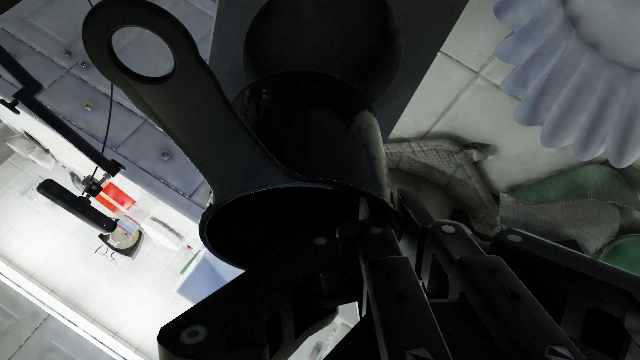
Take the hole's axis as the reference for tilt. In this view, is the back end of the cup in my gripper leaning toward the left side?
Yes
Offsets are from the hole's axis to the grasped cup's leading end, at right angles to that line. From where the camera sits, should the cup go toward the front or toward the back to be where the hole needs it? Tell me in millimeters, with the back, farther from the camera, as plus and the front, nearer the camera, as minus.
-21.1 mm
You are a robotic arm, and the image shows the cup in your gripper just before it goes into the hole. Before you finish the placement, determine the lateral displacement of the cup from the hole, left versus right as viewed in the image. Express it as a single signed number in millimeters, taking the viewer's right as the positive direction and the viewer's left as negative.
-15.9 mm
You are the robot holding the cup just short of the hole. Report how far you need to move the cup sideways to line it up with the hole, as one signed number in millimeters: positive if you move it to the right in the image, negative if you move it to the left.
+15.9 mm
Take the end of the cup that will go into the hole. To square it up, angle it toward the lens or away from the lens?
Away from the lens
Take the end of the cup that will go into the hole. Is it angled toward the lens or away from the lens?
Toward the lens
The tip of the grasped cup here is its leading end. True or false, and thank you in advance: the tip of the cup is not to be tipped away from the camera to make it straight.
False
